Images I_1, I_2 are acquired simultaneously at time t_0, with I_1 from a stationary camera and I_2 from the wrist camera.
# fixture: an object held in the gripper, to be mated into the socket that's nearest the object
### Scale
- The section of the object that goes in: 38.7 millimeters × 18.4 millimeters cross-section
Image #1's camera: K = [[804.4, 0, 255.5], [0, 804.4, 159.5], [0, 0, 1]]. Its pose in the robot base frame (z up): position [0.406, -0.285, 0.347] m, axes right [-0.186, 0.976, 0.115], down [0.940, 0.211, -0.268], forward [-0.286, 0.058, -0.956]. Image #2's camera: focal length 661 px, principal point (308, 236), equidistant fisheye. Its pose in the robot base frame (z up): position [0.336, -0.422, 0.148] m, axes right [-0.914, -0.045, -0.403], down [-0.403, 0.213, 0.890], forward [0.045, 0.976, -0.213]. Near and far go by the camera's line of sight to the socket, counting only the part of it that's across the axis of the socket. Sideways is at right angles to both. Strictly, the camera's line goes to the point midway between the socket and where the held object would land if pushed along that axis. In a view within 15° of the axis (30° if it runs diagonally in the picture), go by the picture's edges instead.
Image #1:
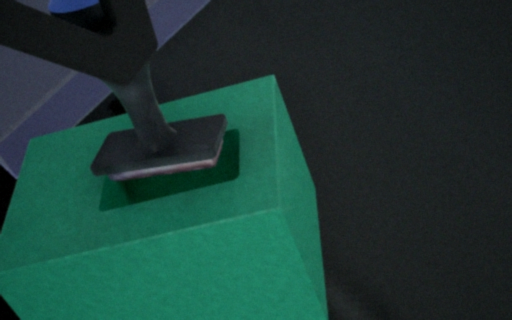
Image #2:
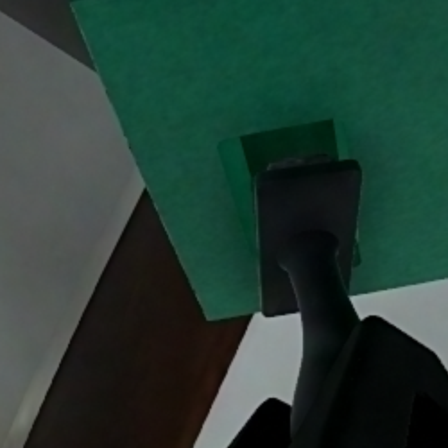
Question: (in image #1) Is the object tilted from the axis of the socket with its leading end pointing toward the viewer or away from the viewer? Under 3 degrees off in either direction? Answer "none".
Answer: Toward
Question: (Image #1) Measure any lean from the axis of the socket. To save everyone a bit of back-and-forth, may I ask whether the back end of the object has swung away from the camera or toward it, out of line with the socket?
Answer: Away
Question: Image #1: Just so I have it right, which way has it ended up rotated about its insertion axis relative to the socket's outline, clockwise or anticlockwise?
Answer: Clockwise
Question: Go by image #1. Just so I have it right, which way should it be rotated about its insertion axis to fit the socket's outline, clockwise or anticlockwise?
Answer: Anticlockwise
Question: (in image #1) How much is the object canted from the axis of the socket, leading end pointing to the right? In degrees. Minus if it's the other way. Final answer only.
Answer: -2
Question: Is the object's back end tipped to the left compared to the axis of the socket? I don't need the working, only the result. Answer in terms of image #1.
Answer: No
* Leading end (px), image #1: (167, 163)
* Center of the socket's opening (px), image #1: (170, 169)
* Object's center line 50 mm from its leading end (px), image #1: (99, 12)
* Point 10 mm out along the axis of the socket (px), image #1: (157, 144)
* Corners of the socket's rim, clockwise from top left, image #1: (107, 161), (239, 127), (239, 178), (97, 212)
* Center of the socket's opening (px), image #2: (296, 210)
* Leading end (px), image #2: (298, 219)
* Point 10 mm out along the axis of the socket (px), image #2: (302, 249)
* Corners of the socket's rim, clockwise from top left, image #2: (214, 140), (343, 117), (361, 266), (260, 284)
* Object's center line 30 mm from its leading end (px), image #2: (337, 347)
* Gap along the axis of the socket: 2.3 mm
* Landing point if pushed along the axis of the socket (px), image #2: (297, 211)
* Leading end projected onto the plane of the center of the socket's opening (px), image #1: (170, 169)
